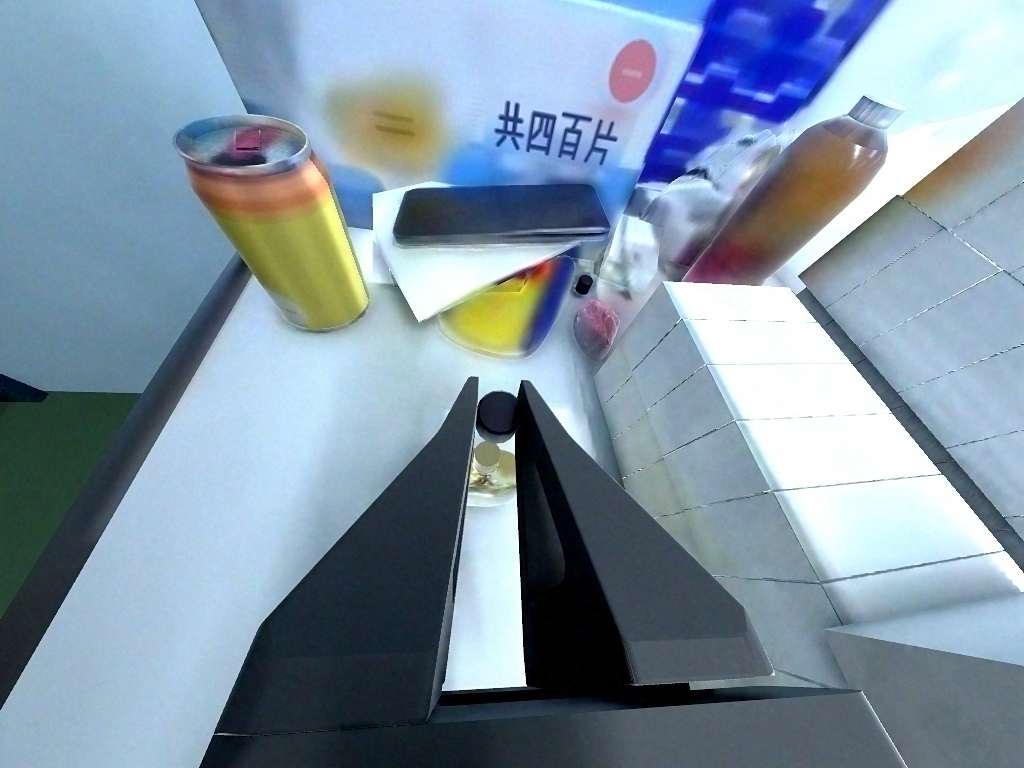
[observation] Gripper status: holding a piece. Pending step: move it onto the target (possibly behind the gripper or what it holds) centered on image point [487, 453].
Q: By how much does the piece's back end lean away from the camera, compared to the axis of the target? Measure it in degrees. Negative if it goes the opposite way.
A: -8
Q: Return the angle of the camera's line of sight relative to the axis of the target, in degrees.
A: 18
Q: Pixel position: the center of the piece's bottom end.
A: (496, 422)
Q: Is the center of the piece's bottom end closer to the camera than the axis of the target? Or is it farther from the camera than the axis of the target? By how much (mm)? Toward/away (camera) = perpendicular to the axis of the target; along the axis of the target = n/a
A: 1.8 mm farther
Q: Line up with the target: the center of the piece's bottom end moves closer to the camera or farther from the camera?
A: Closer
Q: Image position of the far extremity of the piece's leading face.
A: (501, 403)
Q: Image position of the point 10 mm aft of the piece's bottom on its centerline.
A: (499, 415)
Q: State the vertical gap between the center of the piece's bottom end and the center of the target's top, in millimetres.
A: 29.3
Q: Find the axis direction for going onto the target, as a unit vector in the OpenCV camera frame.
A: [-0.15, 0.51, 0.85]
